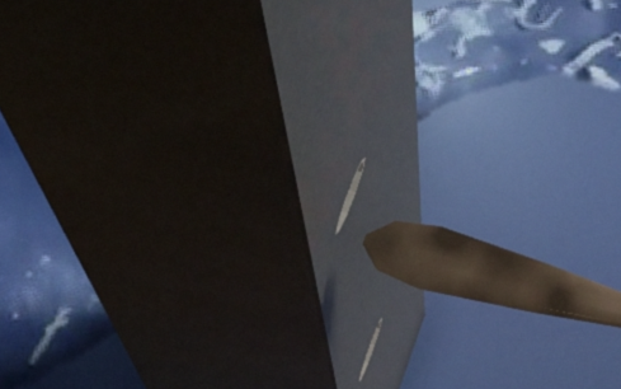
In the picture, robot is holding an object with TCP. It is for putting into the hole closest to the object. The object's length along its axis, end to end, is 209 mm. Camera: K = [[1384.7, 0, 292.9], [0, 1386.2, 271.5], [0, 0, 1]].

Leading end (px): [364, 239]
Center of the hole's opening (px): [350, 195]
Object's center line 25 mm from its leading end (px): [549, 290]
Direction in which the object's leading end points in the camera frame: [-0.93, -0.26, 0.25]
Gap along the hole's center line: 4.6 mm
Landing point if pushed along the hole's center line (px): [331, 230]
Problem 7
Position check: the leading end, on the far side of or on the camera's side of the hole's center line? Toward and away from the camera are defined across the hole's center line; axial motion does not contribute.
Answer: Camera's side
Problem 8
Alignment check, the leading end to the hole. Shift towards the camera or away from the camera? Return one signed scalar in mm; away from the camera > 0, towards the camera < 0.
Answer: 5.9
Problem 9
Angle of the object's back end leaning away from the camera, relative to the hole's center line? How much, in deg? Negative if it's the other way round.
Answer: -1
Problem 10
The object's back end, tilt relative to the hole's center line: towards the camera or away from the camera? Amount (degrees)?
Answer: Towards, 1 degree
